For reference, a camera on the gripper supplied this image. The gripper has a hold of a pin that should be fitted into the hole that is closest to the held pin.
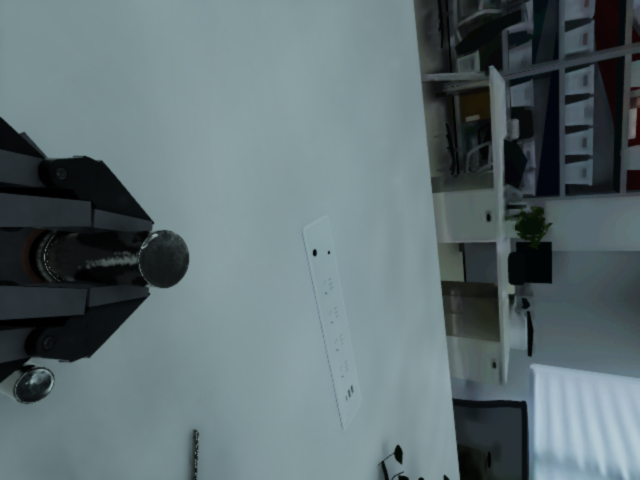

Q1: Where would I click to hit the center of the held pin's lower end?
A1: (70, 256)
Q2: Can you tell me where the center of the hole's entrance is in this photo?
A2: (65, 255)
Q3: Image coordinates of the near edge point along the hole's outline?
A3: (28, 254)
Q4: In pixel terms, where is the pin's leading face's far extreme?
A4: (101, 257)
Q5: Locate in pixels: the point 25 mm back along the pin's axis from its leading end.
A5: (101, 257)
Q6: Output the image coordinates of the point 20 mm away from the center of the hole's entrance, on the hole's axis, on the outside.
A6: (88, 256)
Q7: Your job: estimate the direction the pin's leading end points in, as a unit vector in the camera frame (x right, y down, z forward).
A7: [-0.86, 0.01, 0.51]
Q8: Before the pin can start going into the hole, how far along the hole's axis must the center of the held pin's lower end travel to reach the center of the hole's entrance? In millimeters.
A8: 9 mm
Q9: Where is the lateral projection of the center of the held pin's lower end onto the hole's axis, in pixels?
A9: (75, 255)
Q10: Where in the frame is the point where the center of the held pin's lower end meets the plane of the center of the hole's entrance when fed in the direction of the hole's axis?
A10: (60, 256)
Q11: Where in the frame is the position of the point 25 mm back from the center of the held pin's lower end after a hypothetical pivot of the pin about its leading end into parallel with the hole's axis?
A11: (101, 257)
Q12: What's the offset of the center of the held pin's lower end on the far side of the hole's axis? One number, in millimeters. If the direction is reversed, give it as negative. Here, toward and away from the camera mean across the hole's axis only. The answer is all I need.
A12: -2
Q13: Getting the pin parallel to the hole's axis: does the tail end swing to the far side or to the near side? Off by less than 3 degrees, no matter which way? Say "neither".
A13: neither
